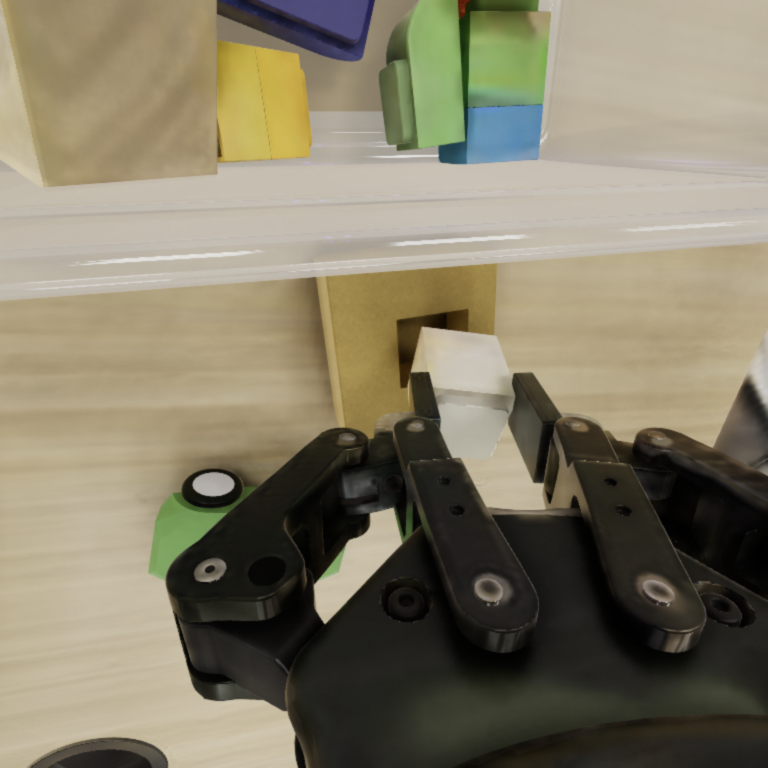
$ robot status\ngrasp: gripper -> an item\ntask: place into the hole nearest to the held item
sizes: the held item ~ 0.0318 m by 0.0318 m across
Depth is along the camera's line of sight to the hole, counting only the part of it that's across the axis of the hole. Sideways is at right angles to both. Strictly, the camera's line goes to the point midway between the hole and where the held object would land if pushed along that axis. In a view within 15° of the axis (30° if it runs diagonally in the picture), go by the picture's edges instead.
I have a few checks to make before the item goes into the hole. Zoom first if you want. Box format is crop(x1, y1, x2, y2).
crop(350, 260, 560, 470)
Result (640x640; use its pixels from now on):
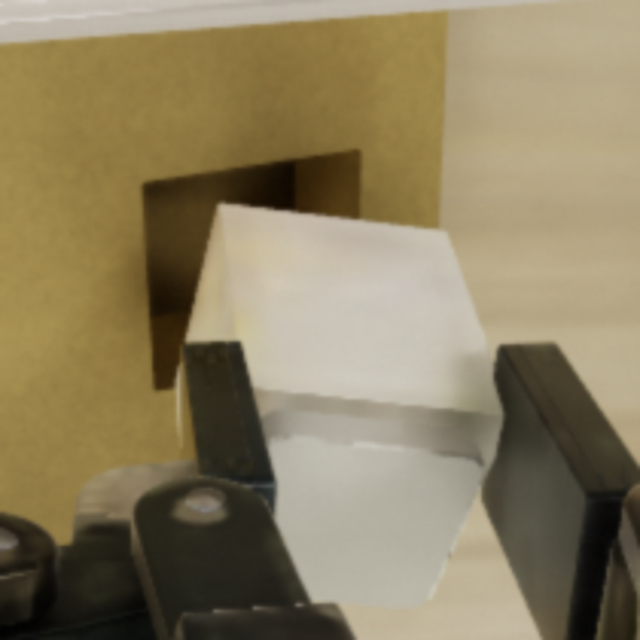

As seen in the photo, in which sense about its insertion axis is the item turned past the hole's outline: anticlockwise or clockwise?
clockwise

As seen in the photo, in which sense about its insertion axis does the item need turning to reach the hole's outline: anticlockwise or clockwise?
anticlockwise

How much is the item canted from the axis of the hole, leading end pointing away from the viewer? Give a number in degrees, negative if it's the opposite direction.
0

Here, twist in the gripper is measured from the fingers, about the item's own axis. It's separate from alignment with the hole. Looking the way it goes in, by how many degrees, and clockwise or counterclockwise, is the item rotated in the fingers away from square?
It's rotated 10° clockwise away from square.

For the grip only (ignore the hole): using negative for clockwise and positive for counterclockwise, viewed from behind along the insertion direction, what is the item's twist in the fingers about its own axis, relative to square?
-10°

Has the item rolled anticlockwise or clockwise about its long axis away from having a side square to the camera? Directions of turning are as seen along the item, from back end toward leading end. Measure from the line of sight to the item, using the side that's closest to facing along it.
clockwise

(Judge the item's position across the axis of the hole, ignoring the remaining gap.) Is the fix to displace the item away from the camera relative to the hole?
No

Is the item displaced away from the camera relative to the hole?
Yes

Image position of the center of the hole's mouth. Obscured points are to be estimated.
[255, 272]

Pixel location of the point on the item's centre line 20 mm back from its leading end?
[323, 401]

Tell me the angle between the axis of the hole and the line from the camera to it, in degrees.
30

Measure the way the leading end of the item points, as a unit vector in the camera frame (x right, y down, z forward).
[-0.01, -0.64, 0.77]

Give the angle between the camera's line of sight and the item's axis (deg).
38

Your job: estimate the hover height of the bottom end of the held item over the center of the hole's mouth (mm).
10

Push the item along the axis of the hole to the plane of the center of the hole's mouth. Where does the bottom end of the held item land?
[280, 285]

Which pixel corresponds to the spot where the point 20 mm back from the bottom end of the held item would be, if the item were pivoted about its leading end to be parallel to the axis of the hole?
[364, 368]
